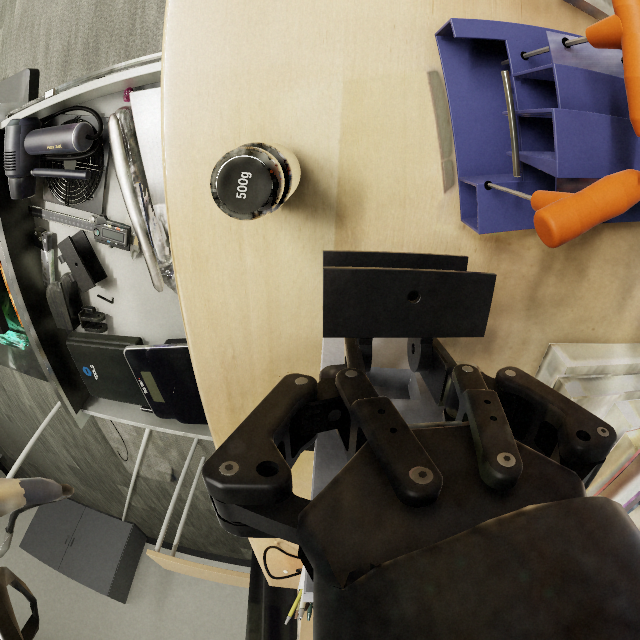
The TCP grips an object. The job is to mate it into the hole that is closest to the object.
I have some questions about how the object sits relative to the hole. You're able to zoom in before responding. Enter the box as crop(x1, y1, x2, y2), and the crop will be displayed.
crop(280, 190, 530, 440)
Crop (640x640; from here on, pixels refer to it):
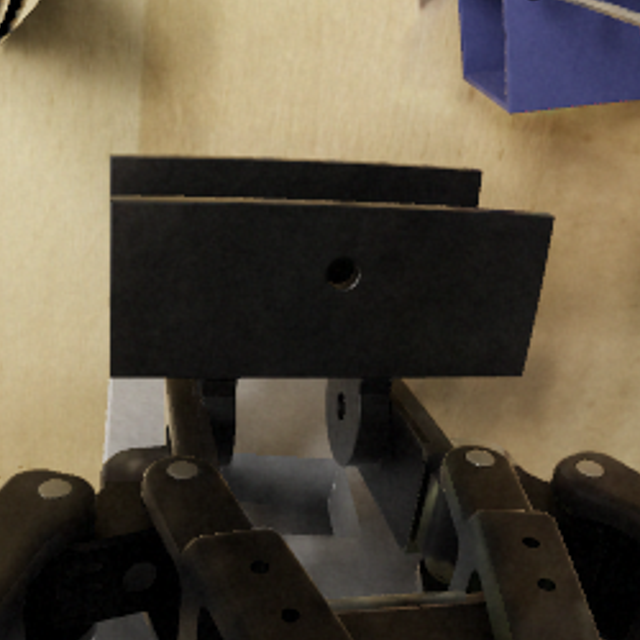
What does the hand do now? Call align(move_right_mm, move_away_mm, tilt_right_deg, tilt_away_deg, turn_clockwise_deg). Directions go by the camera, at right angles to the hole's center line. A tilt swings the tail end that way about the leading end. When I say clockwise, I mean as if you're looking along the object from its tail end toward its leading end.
align(0.1, 2.3, 5, -5, 2)
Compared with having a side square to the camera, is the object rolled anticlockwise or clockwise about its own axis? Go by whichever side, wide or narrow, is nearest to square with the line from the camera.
anticlockwise
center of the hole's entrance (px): (270, 492)
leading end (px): (278, 458)
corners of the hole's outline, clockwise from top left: (183, 449), (342, 459), (362, 537), (186, 529)
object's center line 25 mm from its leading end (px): (292, 347)
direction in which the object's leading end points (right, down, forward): [0.00, 0.91, 0.42]
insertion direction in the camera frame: [-0.06, 0.85, 0.52]
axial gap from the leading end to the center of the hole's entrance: 11.4 mm
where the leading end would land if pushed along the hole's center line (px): (268, 499)
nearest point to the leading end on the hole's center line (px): (280, 451)
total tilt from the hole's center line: 7°
